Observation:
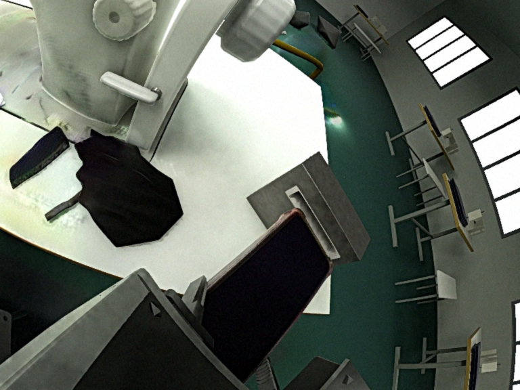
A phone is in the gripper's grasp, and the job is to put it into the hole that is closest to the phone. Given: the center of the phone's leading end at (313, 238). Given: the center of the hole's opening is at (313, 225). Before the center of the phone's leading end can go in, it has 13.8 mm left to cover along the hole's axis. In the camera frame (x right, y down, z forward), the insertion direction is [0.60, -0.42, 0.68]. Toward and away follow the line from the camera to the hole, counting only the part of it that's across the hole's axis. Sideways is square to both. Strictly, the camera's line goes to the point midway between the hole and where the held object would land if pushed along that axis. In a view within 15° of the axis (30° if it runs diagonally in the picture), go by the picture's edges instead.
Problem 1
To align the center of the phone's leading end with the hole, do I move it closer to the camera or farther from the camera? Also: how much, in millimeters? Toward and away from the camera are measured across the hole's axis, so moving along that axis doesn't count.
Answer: closer, 2 mm
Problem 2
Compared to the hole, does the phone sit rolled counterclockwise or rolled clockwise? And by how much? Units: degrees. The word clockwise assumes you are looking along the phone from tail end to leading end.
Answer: clockwise, 1 deg
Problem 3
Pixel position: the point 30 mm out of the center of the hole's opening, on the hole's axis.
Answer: (300, 240)
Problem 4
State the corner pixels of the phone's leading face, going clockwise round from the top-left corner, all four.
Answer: (291, 212), (301, 208), (333, 262), (323, 264)
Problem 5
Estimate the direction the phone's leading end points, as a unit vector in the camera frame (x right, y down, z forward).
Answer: [0.60, -0.42, 0.67]
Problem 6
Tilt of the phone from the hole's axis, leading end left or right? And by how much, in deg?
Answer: 0 deg
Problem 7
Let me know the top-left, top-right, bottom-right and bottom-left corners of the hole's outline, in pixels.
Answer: (288, 195), (298, 190), (337, 253), (326, 256)
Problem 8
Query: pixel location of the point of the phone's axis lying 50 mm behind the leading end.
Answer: (288, 267)
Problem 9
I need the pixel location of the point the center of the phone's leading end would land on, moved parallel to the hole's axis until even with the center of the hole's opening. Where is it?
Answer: (318, 231)
